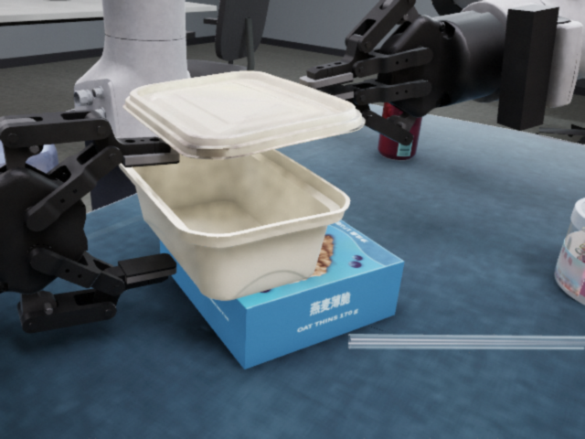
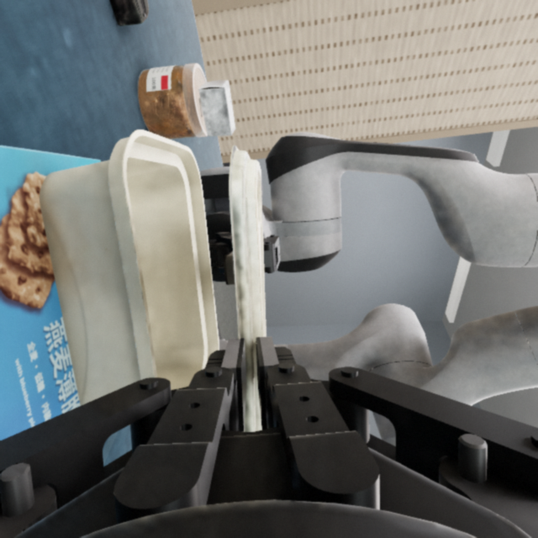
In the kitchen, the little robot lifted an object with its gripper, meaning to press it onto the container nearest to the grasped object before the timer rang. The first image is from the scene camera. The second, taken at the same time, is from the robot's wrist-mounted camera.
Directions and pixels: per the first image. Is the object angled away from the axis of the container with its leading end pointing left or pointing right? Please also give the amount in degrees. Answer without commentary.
right, 6°

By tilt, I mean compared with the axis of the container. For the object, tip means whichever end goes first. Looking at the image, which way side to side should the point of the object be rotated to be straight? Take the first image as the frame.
Left

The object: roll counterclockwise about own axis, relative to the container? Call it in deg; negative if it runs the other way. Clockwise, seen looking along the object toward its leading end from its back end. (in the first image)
-2

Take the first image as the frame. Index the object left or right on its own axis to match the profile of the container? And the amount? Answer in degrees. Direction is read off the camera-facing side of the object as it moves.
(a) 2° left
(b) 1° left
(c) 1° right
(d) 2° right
d

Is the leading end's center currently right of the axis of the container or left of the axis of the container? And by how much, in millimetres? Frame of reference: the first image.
right, 7.0 mm

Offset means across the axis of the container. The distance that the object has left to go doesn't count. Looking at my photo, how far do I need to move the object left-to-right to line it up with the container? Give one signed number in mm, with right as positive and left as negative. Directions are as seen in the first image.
-7.0 mm

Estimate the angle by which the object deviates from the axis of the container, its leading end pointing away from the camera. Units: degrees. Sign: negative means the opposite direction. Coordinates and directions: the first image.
0

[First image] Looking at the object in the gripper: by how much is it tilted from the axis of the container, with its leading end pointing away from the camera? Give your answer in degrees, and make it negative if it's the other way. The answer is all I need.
0

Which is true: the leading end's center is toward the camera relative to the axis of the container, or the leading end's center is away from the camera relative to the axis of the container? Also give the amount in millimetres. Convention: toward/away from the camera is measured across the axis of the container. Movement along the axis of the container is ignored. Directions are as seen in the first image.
away, 22.5 mm

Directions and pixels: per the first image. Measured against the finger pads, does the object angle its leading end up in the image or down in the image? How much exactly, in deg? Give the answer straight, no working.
down, 87°
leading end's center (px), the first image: (235, 112)
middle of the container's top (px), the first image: (224, 173)
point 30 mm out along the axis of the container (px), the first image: (225, 133)
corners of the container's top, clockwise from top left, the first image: (104, 145), (244, 130), (369, 206), (190, 244)
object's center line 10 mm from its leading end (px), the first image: (233, 99)
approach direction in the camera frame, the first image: [-0.07, 0.90, 0.43]
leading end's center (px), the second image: (245, 317)
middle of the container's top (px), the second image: (187, 285)
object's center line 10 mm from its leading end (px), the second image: (262, 316)
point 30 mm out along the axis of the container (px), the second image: (233, 283)
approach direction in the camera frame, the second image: [-0.99, 0.05, 0.11]
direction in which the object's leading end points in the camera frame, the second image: [-1.00, 0.03, 0.00]
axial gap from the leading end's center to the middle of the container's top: 38.9 mm
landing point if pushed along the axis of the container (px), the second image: (182, 319)
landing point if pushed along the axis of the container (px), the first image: (234, 162)
